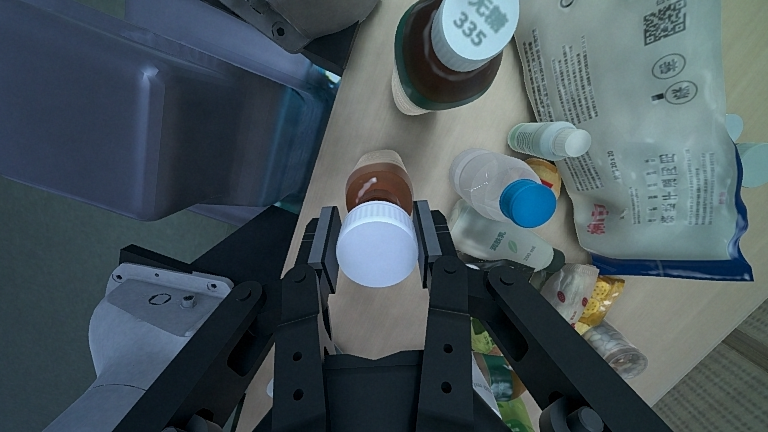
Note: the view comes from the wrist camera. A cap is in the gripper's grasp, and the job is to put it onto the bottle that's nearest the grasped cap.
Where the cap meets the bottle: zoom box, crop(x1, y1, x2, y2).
crop(300, 150, 470, 320)
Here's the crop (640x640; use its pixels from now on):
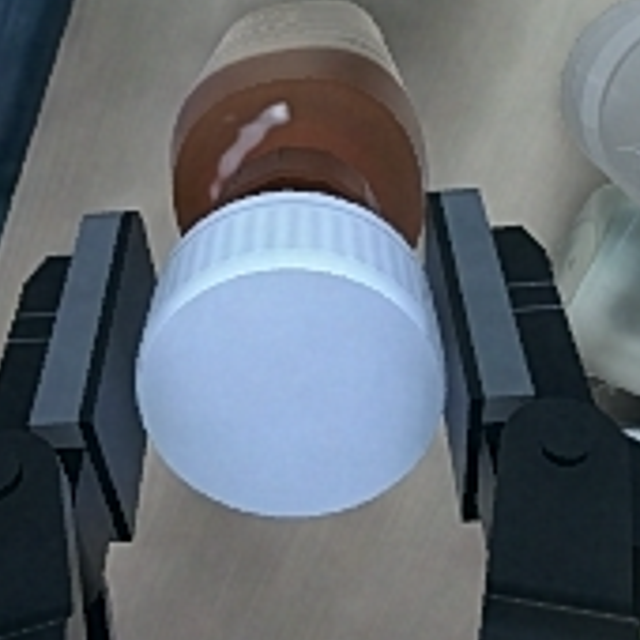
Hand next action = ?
Swing the cap's back end 7° towards the camera, pivoting on its leading end. Shift the cap 6.2 mm away from the camera. Then push it straight on.
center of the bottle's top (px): (294, 257)
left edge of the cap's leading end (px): (155, 304)
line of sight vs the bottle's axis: 20°
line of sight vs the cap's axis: 31°
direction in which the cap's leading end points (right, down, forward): [-0.01, -0.46, 0.89]
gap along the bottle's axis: 39.5 mm
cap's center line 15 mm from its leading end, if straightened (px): (290, 360)
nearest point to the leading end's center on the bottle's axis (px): (287, 352)
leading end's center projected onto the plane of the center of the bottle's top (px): (299, 224)
